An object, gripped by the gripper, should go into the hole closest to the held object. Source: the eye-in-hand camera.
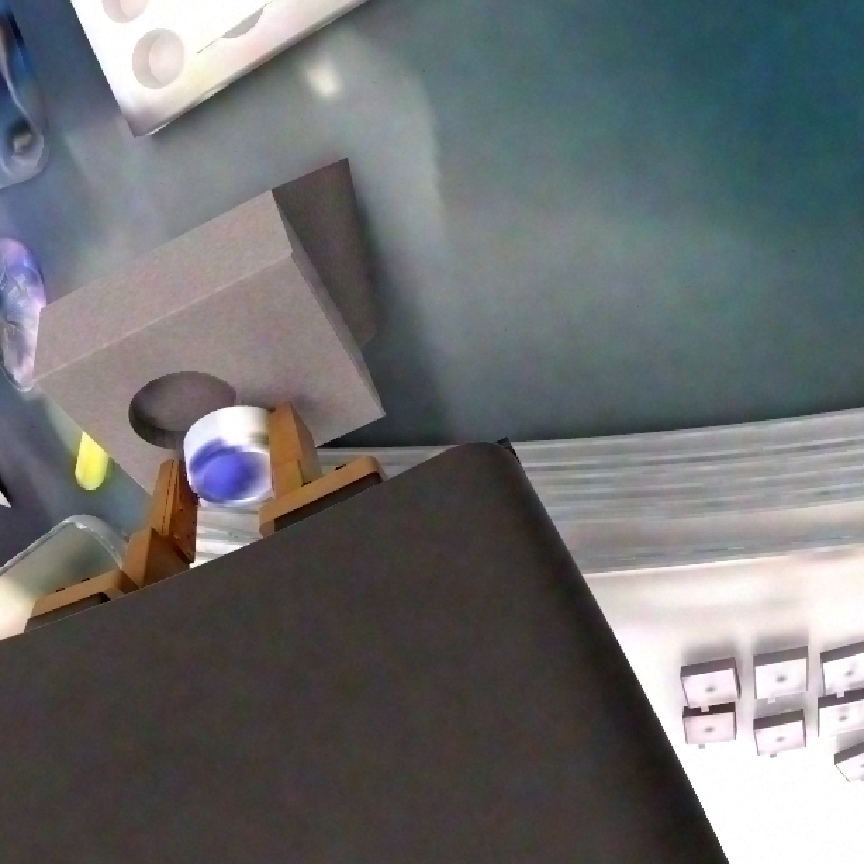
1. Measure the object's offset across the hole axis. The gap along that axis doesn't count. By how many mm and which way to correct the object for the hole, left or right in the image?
13.3 mm left
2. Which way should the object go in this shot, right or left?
It should go left.
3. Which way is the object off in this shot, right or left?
It's off to the right.
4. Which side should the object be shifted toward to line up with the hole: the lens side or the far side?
the lens side
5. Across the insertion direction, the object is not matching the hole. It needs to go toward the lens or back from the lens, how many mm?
Toward the lens, 12.8 mm.
